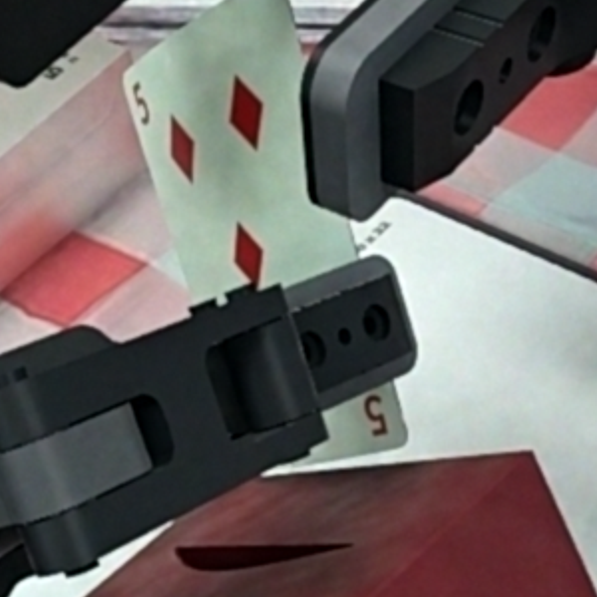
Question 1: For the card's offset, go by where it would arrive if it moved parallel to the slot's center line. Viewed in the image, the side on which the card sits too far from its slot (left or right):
Right

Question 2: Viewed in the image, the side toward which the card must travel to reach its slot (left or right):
Left

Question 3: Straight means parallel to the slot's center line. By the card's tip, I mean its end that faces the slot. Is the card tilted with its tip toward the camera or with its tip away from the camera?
It's tilted 10° with its tip toward the camera.

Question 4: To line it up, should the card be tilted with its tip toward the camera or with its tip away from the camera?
Tilt it 10° with its tip away from the camera.

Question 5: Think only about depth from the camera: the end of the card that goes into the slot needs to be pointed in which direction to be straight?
Away from the camera

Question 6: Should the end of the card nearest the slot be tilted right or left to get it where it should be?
right

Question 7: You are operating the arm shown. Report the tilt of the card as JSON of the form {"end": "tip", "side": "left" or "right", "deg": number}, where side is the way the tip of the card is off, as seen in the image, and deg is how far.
{"end": "tip", "side": "left", "deg": 12}

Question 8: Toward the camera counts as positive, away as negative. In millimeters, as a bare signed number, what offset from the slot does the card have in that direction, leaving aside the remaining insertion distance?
-17.8

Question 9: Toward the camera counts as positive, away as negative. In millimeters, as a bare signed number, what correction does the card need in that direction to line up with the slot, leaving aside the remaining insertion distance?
17.8
